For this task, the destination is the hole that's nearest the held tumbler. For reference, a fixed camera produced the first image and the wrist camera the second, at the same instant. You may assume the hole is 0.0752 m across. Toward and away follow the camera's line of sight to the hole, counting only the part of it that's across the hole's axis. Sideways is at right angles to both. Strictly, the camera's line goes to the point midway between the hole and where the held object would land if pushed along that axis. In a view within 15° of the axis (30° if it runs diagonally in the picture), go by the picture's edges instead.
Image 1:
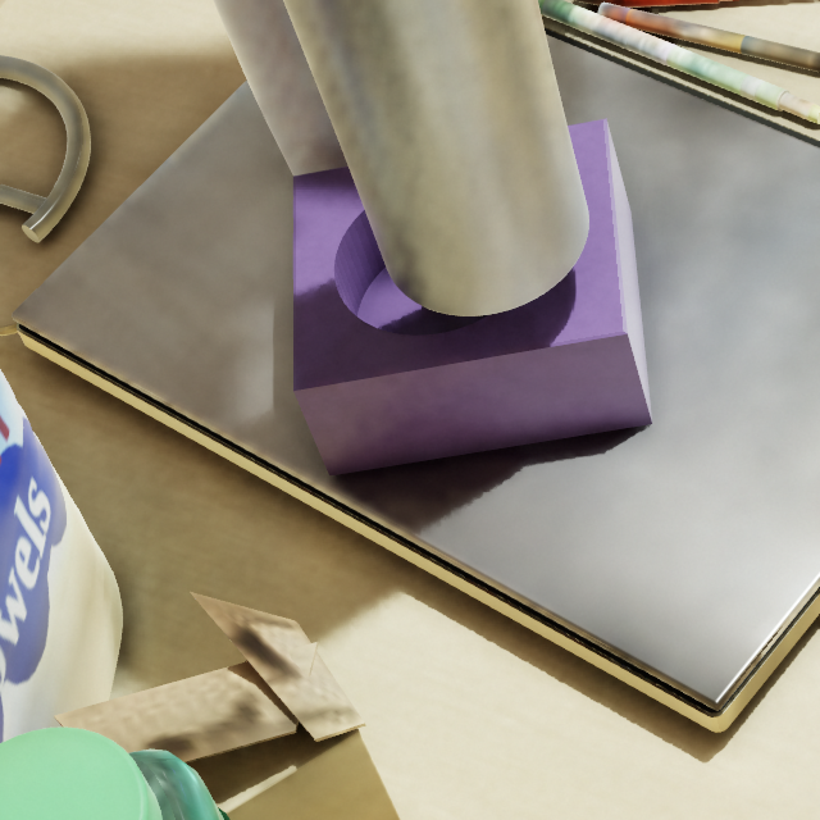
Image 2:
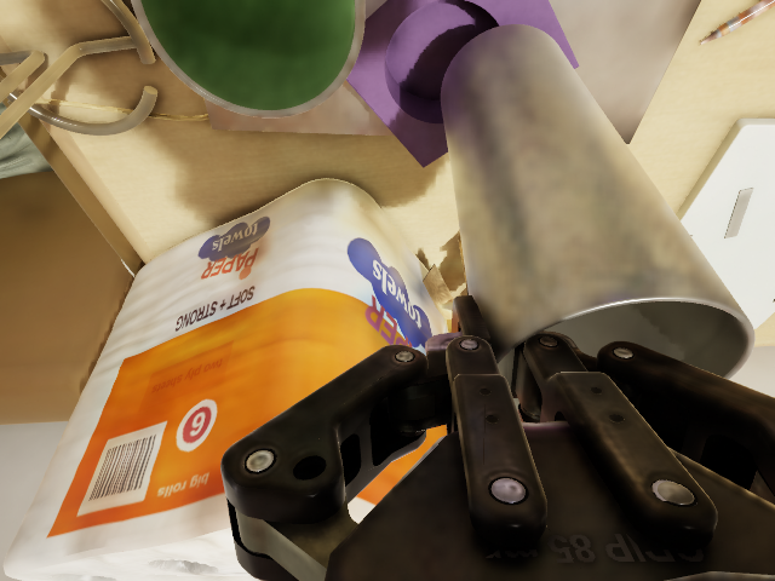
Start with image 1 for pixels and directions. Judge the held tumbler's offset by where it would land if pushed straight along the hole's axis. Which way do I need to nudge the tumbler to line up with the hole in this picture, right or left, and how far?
Left, 19 mm

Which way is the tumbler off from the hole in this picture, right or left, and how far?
Right, 19 mm

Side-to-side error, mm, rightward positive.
19 mm

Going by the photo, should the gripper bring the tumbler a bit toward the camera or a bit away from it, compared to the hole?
A bit away from the camera, 25 mm.

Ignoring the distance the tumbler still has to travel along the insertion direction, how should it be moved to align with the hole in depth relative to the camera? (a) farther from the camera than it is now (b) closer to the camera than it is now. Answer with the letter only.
a
